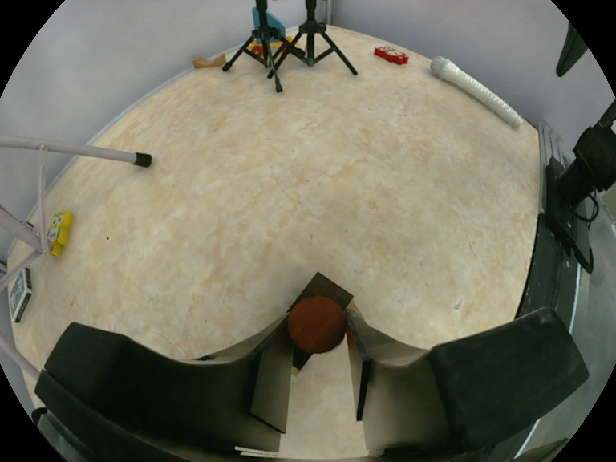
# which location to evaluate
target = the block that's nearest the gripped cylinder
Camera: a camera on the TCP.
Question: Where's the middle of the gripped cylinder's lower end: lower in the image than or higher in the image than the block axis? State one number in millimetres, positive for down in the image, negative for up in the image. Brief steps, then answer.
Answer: Leading end at x=321, y=330, block at x=309, y=320
Gap along the axis ≈ 4.1 mm
Pushed straight on, it lands at x=320, y=331
Its miss has a component of 10.9 px down in the image
Scale that way ≈ 1.54 px/mm
Offset = 10.9 / 1.54 = 7.1 mm
=> 7.1
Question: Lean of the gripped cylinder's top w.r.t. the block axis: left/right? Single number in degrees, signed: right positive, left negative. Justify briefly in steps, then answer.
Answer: Leading end at x=321, y=330
20 mm back along its center line: x=318, y=326
If it were straight, that would be at x=323, y=330
The difference has a component of 4.7 px left
At about 1.89 px/mm, that's 4.7 / 1.89 = 2.5 mm
Its top leans asin(2.5 / 20) = 7° that way, so its leading end points right
=> -7
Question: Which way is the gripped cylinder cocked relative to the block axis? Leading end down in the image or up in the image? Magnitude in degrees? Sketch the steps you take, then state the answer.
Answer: Leading end at x=321, y=330
20 mm back along its center line: x=318, y=326
If it were straight, that would be at x=323, y=330
The difference has a component of 3.7 px up in the image
At about 1.83 px/mm, that's 3.7 / 1.83 = 2.0 mm
Its top leans asin(2.0 / 20) = 6° that way, so its leading end points down in the image
=> 6 degrees down
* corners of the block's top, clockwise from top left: x=317, y=270, x=355, y=295, x=299, y=371, x=261, y=342
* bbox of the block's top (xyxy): [261, 270, 355, 371]
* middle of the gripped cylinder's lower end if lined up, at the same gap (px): x=309, y=319
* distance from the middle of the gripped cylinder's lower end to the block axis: 10.2 mm
